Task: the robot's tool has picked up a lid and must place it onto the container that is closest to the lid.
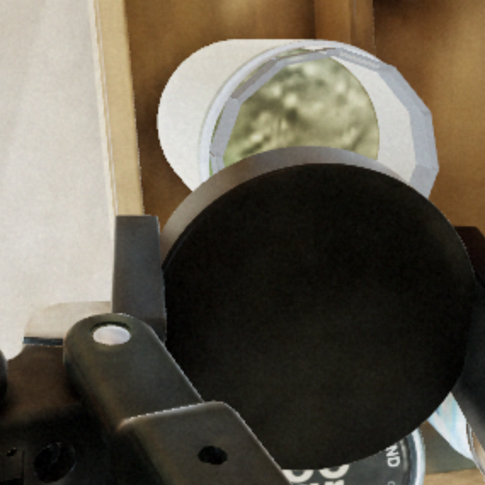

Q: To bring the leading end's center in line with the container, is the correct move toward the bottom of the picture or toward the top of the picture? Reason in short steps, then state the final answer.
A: Leading end at (298, 296), container at (328, 163)
Gap along the axis ≈ 33.8 mm
Pushed straight on, it lands at (258, 251)
Its miss has a component of 87.7 px toward the bottom of the picture
Scale that way ≈ 5.01 px/mm
Offset = 87.7 / 5.01 = 17.5 mm
Final answer: Up
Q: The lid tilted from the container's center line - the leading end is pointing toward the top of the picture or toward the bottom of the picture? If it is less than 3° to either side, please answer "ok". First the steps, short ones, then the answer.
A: Leading end at (298, 296)
10 mm back along its center line: (310, 319)
If it were straight, that would be at (313, 313)
The difference has a component of 7.0 px toward the bottom of the picture
At about 6.29 px/mm, that's 7.0 / 6.29 = 1.1 mm
Its back end leans asin(1.1 / 10) = 6° that way, so its leading end points toward the top of the picture
Final answer: Up
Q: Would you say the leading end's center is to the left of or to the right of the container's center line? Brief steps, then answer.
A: Leading end at (298, 296), container at (328, 163)
Gap along the axis ≈ 33.8 mm
Pushed straight on, it lands at (258, 251)
Its miss has a component of 67.7 px left
Scale that way ≈ 5.0 px/mm
Offset = 67.7 / 5.0 = 13.5 mm
Final answer: Left
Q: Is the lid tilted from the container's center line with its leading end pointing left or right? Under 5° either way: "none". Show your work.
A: Leading end at (298, 296)
10 mm back along its center line: (310, 319)
If it were straight, that would be at (313, 313)
The difference has a component of 2.1 px left
At about 6.4 px/mm, that's 2.1 / 6.4 = 0.3 mm
Its back end leans asin(0.3 / 10) = 2° that way, so its leading end points right
Final answer: none
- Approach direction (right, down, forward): [-0.09, -0.18, 0.98]
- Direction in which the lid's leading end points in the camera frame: [-0.05, -0.29, 0.96]
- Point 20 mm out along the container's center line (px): (358, 177)
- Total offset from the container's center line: 22.1 mm
